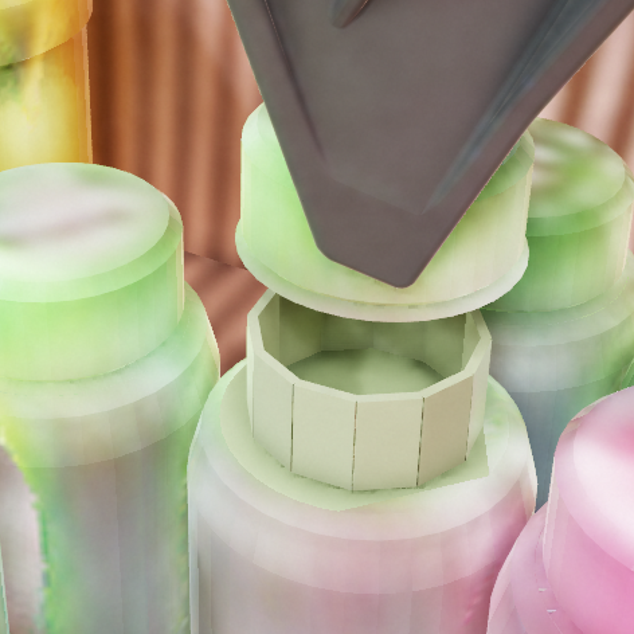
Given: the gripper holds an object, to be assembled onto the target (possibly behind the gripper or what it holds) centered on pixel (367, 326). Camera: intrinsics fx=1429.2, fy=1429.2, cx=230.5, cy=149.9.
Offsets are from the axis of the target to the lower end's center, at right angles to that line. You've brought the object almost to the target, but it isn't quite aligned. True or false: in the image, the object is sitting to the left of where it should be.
False
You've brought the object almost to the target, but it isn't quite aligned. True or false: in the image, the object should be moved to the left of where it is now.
True
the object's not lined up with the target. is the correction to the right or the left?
to the left
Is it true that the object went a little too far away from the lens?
Yes
